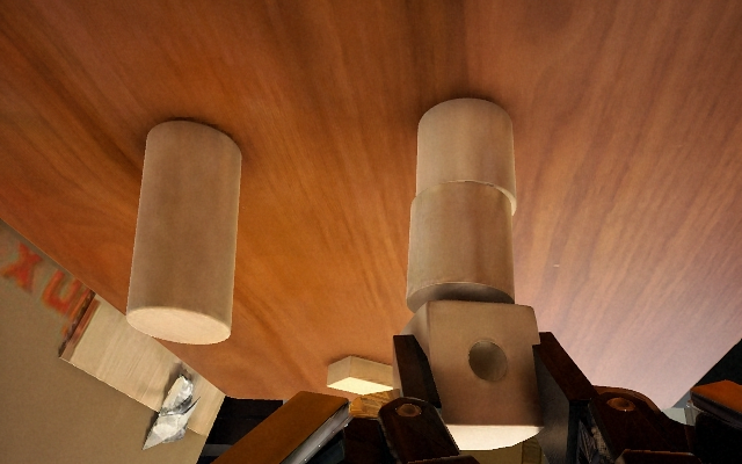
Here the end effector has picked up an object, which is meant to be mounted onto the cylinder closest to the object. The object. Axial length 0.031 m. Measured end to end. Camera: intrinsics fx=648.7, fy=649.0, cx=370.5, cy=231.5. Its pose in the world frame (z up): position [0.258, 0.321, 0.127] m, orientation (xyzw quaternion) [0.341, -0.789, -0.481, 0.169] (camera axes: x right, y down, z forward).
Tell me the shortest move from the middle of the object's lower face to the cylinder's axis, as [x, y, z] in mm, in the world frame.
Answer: [2.5, -1.6, 0.0]
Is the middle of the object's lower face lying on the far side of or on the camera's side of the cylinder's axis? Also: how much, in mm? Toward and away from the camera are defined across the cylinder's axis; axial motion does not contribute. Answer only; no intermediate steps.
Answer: far side, 3.0 mm
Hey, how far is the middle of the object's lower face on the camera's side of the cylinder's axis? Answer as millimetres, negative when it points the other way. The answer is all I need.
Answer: -3.0
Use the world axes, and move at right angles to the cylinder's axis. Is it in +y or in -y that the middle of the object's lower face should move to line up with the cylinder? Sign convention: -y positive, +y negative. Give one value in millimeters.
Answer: 1.6
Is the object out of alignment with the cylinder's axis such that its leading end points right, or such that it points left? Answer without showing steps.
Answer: left
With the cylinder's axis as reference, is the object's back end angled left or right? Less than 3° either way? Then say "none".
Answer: right
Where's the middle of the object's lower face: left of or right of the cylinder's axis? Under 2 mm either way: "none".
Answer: none
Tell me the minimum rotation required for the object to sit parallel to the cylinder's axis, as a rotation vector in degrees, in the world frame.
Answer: [-4, 4, 0]
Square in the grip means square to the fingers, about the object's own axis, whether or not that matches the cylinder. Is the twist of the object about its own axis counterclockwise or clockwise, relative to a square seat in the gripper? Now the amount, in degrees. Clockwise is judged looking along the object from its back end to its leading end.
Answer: clockwise, 12°
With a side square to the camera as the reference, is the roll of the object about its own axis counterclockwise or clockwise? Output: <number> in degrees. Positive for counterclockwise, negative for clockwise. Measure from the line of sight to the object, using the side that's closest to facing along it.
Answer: -22
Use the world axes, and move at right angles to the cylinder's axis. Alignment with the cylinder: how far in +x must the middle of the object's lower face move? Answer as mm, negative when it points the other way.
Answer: 2.5
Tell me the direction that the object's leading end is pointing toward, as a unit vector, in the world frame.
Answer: [0.07, 0.06, -1.00]
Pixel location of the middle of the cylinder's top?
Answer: (459, 305)
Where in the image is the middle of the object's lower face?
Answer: (461, 321)
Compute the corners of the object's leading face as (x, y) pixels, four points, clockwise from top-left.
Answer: (425, 297), (535, 304), (491, 342), (394, 337)
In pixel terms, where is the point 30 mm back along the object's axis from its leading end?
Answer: (472, 437)
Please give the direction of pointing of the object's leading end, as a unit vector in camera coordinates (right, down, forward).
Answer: [-0.03, -0.88, 0.48]
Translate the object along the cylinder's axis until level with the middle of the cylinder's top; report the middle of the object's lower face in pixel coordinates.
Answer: (460, 309)
